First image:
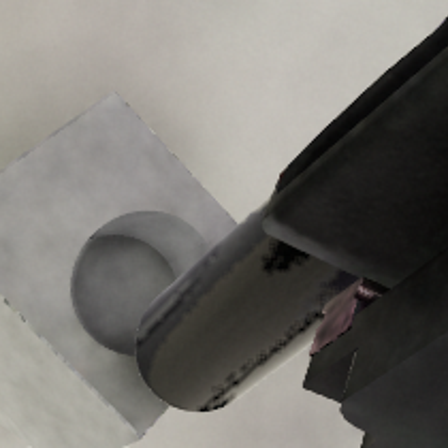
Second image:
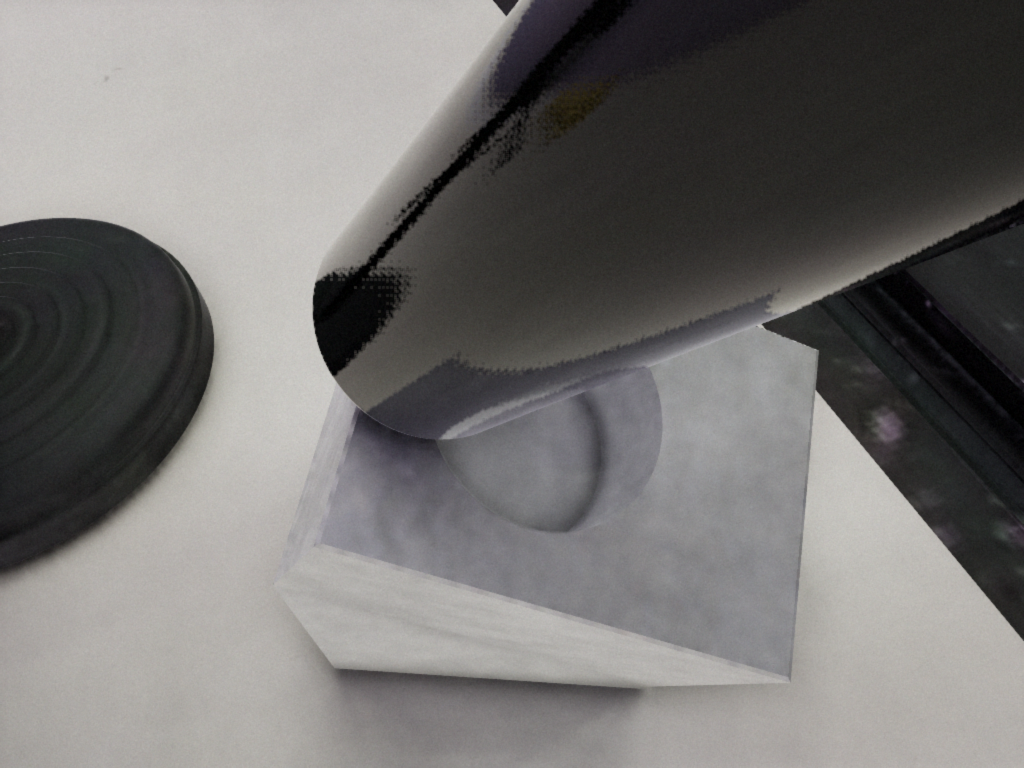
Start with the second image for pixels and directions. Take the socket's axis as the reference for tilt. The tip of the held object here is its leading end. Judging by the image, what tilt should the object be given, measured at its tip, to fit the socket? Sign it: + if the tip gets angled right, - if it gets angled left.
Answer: 5°
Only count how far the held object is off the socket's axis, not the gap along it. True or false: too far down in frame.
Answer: False
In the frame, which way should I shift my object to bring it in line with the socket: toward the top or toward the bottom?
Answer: bottom
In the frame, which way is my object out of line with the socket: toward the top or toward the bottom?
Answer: top
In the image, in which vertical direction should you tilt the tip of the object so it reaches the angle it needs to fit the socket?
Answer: Down
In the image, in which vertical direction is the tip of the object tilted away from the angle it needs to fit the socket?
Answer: Up
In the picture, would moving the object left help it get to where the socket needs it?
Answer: No
